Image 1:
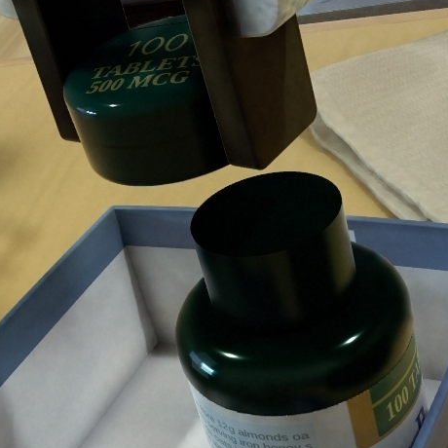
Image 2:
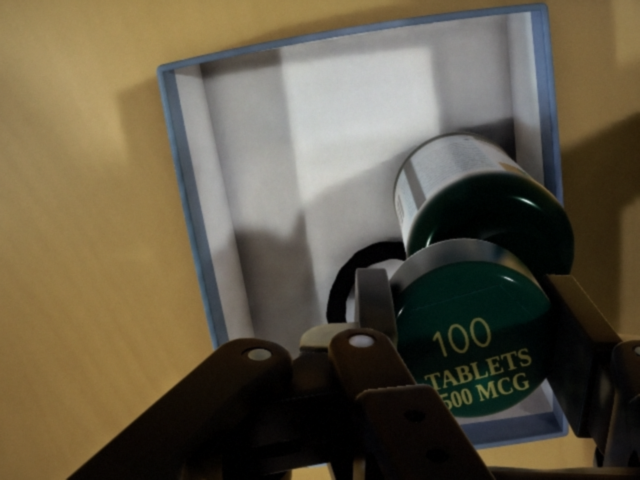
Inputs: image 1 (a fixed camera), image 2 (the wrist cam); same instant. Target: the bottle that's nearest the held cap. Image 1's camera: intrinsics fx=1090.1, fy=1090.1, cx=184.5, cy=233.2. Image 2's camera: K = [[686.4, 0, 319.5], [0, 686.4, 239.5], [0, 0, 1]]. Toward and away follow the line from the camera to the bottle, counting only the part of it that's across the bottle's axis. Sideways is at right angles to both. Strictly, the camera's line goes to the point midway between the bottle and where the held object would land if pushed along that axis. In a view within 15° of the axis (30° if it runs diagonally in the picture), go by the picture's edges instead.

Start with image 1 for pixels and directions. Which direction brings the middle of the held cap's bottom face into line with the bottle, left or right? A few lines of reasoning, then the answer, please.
Leading end at [183, 134], bottle at [265, 211]
Gap along the axis ≈ 16.4 mm
Pushed straight on, it lands at [202, 202]
Its miss has a component of 58.4 px left
Scale that way ≈ 4.89 px/mm
Offset = 58.4 / 4.89 = 11.9 mm
=> Right

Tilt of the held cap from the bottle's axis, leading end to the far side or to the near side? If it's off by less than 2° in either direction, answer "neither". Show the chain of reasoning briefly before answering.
Leading end at [183, 134]
10 mm back along its center line: [169, 90]
If it were straight, that would be at [170, 89]
The difference has a component of 0.3 px to the near side
At about 2.05 px/mm, that's 0.3 / 2.05 = 0.1 mm
Its tail end leans asin(0.1 / 10) = 1° that way, so its leading end points to the far side
=> neither

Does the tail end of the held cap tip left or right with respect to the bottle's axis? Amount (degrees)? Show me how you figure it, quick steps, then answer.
Leading end at [183, 134]
10 mm back along its center line: [169, 90]
If it were straight, that would be at [170, 89]
The difference has a component of 1.3 px left
At about 5.08 px/mm, that's 1.3 / 5.08 = 0.3 mm
Its tail end leans asin(0.3 / 10) = 2° that way, so its leading end points right
=> 2° left

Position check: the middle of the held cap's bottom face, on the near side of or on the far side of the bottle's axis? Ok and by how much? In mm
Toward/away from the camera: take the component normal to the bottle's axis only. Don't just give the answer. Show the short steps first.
Image 1: leading end at [183, 134], bottle at [265, 211]
Image 2: leading end at [459, 312], bottle at [509, 286]
Let g be the gap along the axis, d the offset away from image 1's camera, and s the offset to the right in image 1
s ≈ -12.0 mm
In image 1 it looks 19.1 mm out along the axis: 0.86 g + 0.51 d + 0.02 s = 19.1
In image 2 it looks -0.1 mm out along the axis: 0.43 g - 0.89 d - 0.16 s = -0.1
Solving: g = 16.4 mm, d = 10.2 mm
=> 10.2 mm to the far side
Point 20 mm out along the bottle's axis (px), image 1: [243, 124]
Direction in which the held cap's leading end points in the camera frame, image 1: [0.27, 0.81, 0.52]
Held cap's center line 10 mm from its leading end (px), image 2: [465, 330]
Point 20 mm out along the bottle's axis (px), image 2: [527, 317]
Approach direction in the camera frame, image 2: [0.04, -0.31, 0.95]
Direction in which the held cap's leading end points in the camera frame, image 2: [0.05, -0.34, 0.94]
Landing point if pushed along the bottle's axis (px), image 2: [450, 287]
